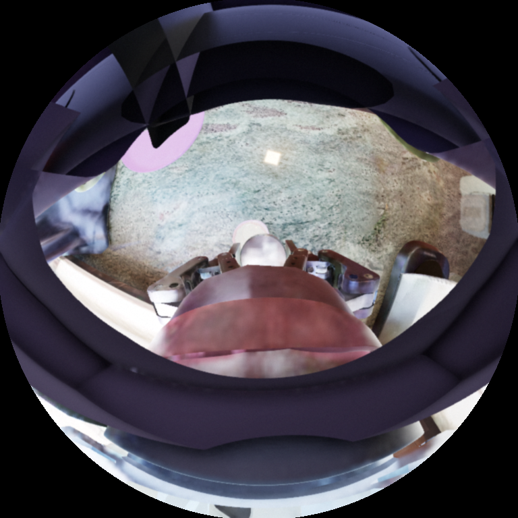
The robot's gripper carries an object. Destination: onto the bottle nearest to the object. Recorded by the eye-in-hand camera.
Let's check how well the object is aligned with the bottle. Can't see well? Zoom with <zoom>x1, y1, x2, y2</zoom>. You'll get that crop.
<zoom>210, 210, 330, 330</zoom>
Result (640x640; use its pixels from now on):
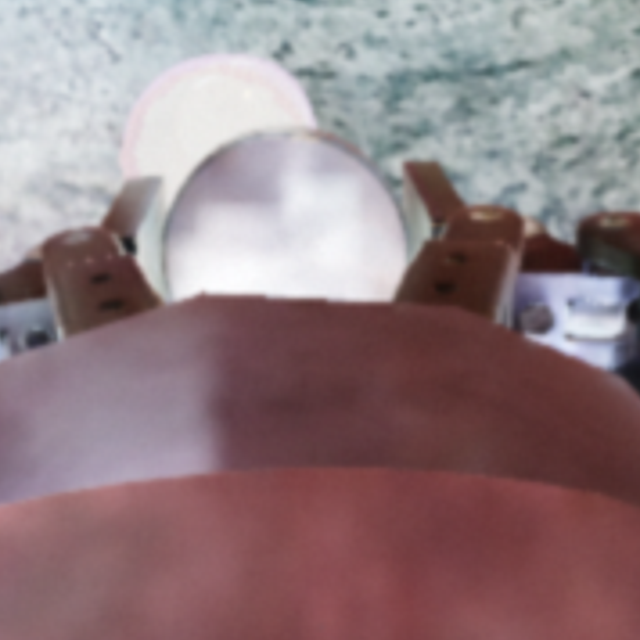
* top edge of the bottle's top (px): (214, 66)
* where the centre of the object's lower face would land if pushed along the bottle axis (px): (287, 230)
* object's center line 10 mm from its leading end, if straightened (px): (286, 253)
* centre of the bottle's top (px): (214, 162)
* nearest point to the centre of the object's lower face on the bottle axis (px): (209, 169)
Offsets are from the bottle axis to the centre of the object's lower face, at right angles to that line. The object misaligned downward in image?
Yes
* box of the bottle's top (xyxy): [120, 66, 310, 255]
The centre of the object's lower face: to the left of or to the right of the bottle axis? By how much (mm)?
14.6 mm right
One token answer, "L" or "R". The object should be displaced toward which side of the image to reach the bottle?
L
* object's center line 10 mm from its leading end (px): (285, 253)
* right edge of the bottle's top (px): (311, 162)
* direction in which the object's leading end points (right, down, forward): [0.04, -0.21, 0.98]
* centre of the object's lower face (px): (286, 243)
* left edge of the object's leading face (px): (169, 242)
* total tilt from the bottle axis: 0.3°
